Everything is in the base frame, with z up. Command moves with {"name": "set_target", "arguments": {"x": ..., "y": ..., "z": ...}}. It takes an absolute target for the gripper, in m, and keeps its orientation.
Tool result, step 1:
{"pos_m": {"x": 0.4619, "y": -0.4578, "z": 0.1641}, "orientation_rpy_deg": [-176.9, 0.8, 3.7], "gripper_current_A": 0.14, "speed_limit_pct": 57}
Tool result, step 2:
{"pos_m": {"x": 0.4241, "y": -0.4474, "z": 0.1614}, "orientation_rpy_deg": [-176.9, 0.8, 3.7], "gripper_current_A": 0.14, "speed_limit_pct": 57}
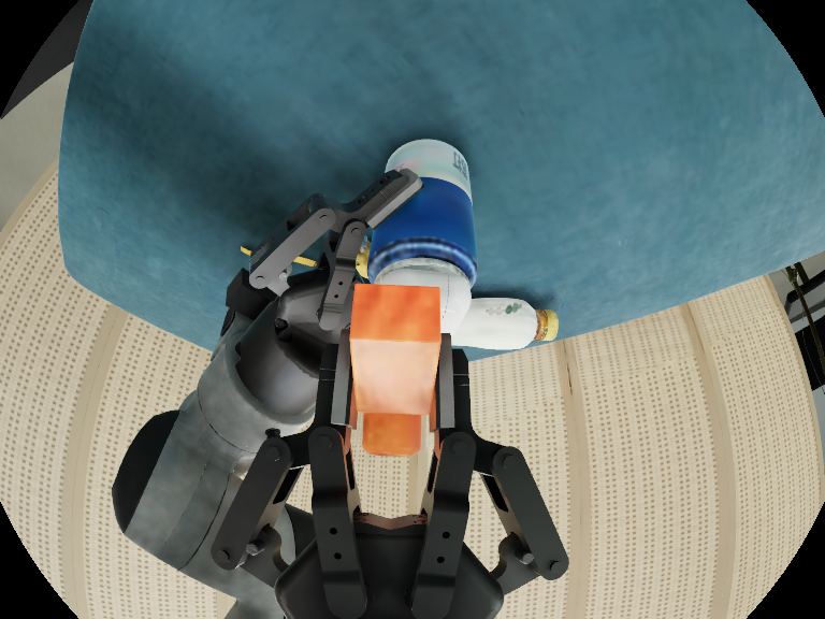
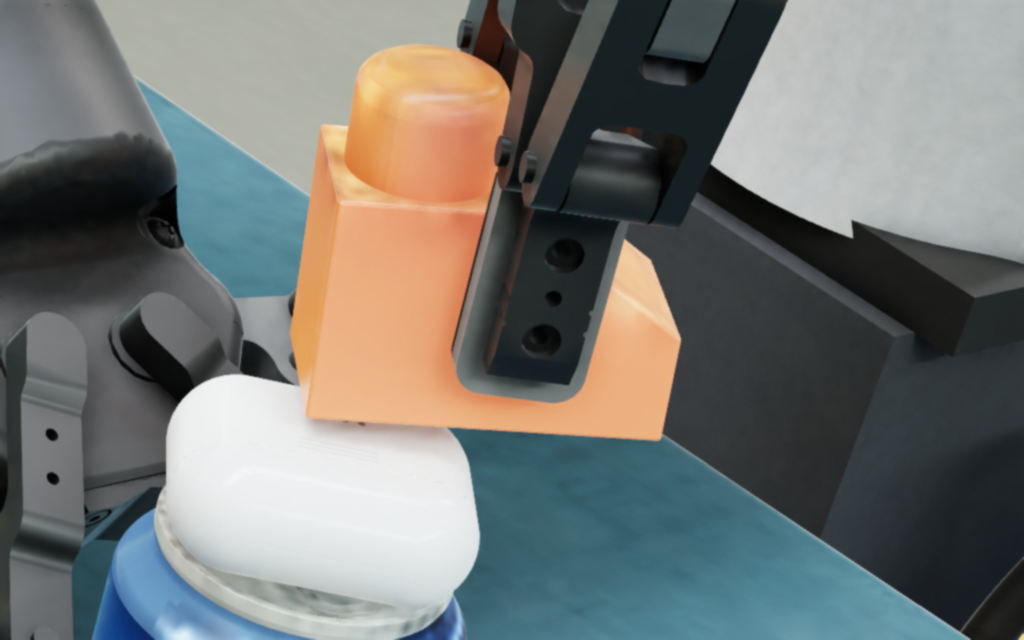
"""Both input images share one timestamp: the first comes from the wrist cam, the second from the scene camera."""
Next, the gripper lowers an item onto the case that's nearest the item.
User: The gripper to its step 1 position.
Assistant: {"name": "set_target", "arguments": {"x": 0.4619, "y": -0.4578, "z": 0.1641}}
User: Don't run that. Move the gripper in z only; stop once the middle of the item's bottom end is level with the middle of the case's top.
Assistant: {"name": "set_target", "arguments": {"x": 0.4241, "y": -0.4474, "z": 0.1542}}
